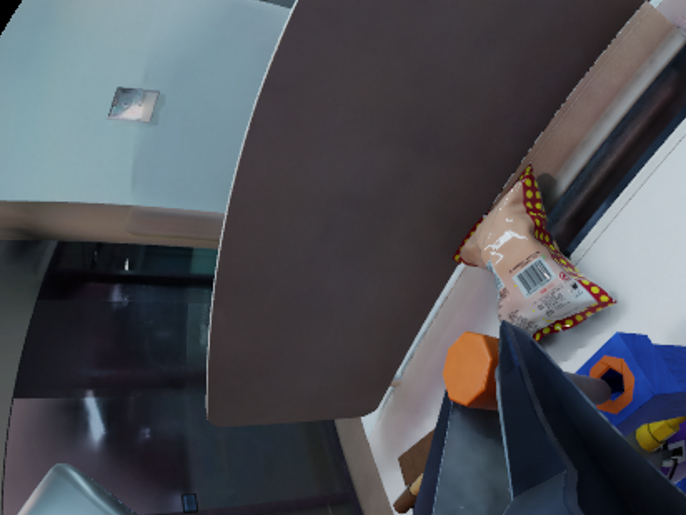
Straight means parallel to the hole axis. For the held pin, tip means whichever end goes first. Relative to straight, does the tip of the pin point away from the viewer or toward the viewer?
away

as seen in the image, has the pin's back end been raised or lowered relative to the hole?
it's been raised.

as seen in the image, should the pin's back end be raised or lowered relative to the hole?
it should be lowered.

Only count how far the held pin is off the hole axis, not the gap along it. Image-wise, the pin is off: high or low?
Low
